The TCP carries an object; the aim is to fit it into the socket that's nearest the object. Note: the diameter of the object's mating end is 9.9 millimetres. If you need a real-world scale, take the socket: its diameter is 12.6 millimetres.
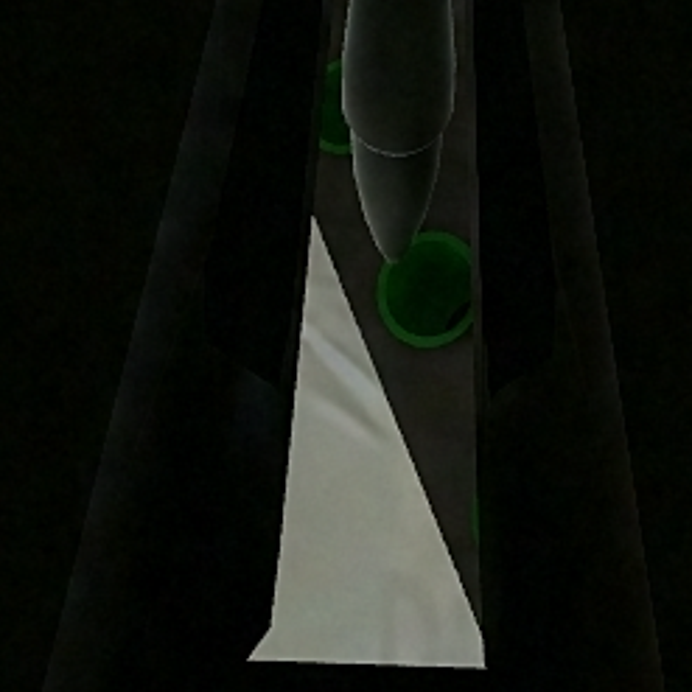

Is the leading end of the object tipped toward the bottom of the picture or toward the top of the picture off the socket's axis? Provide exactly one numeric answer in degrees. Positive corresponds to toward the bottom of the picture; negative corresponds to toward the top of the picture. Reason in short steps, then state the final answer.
Leading end at [393, 258]
50 mm back along its center line: [399, 49]
If it were straight, that would be at [248, 116]
The difference has a component of 61.3 px toward the top of the picture
At about 9.67 px/mm, that's 61.3 / 9.67 = 6.3 mm
Its rear end leans asin(6.3 / 50) = 7° that way, so its leading end points toward the bottom of the picture
Final answer: 7
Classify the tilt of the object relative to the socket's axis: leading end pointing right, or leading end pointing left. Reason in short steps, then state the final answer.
Leading end at [393, 258]
50 mm back along its center line: [399, 49]
If it were straight, that would be at [248, 116]
The difference has a component of 140.4 px right
At about 9.67 px/mm, that's 140.4 / 9.67 = 14.5 mm
Its rear end leans asin(14.5 / 50) = 17° that way, so its leading end points left
Final answer: left
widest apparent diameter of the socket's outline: 98 px
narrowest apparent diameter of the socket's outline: 87 px
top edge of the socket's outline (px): [429, 240]
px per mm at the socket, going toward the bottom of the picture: 7.6
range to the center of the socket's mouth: 19.0 cm
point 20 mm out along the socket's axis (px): [387, 246]
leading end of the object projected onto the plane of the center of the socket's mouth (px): [426, 291]
